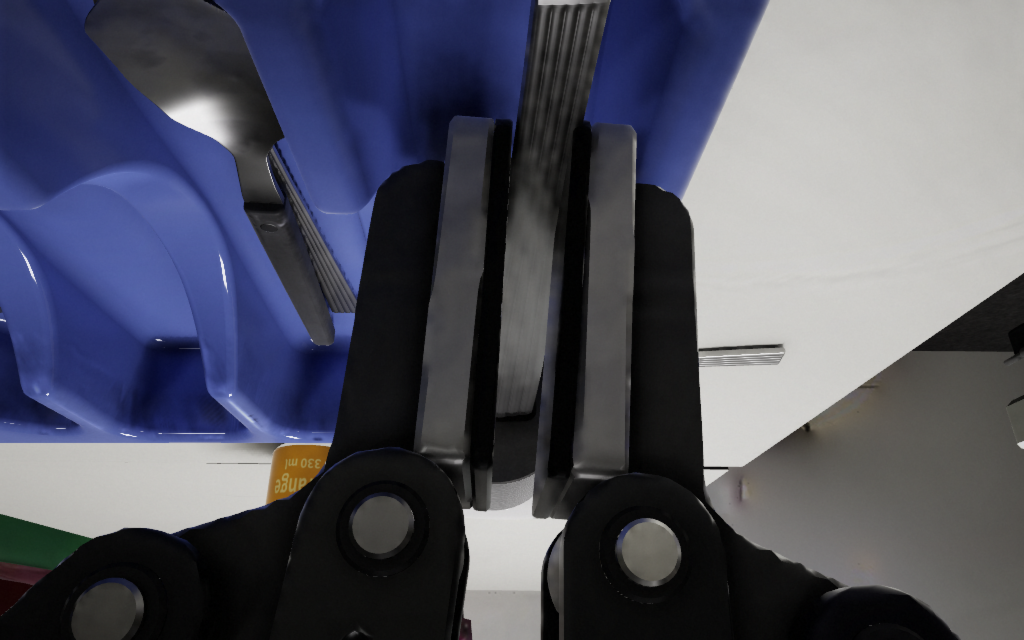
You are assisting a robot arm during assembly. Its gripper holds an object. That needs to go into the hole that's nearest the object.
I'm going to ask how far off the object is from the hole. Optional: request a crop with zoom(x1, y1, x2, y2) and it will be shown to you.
zoom(430, 320, 590, 480)
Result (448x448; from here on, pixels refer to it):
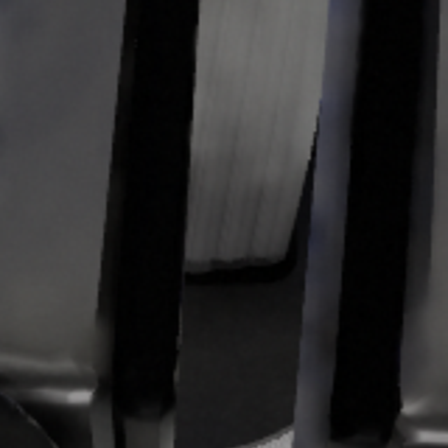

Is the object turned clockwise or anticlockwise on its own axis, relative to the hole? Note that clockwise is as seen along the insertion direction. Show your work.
Across its leading end, its midline runs from [113, 275] to [284, 258]
Matched to the hole, that would run from [113, 265] to [285, 268]
So it's rolled about 7° anticlockwise
So: Anticlockwise

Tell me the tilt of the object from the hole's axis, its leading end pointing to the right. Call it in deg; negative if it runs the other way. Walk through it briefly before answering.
Leading end at [199, 267]
30 mm back along its center line: [220, 130]
If it were straight, that would be at [210, 137]
The difference has a component of 9.4 px to the right
At about 14.52 px/mm, that's 9.4 / 14.52 = 0.6 mm
Its back end leans asin(0.6 / 30) = 1° that way, so its leading end points to the left
So: -1

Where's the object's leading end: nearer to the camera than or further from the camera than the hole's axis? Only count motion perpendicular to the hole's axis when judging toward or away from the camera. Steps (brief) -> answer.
Leading end at [199, 267], hole at [183, 246]
Gap along the axis ≈ 1.2 mm
Pushed straight in, it lands at [199, 271]
Its miss has a component of 23.6 px nearer to the camera
Scale that way ≈ 11.51 px/mm
Offset = 23.6 / 11.51 = 2.1 mm
So: Nearer

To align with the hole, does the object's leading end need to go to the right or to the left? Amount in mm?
1.4 mm left

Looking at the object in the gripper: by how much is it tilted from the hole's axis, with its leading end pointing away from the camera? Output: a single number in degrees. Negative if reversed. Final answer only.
-1

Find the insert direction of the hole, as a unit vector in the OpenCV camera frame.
[-0.04, 0.42, 0.91]

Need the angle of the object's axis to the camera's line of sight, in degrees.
18

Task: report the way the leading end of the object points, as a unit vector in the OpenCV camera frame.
[-0.06, 0.44, 0.90]
